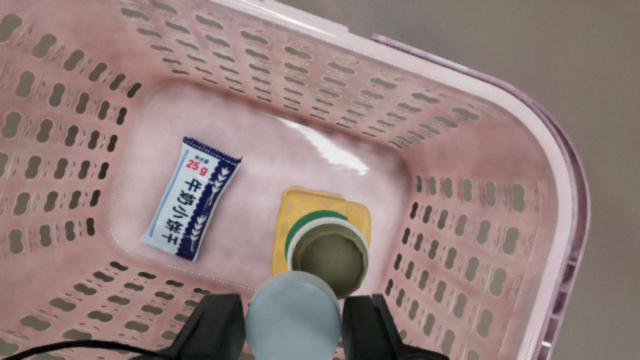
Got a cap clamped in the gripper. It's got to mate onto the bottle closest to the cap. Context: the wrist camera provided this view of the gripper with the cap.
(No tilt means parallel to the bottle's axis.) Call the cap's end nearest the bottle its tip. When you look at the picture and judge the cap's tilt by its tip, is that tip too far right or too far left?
The tip is too far right.
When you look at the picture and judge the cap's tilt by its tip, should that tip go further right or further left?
The tip should go further left.
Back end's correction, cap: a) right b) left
a
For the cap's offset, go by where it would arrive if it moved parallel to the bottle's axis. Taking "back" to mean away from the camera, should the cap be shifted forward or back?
forward
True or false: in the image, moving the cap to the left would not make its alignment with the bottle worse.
False
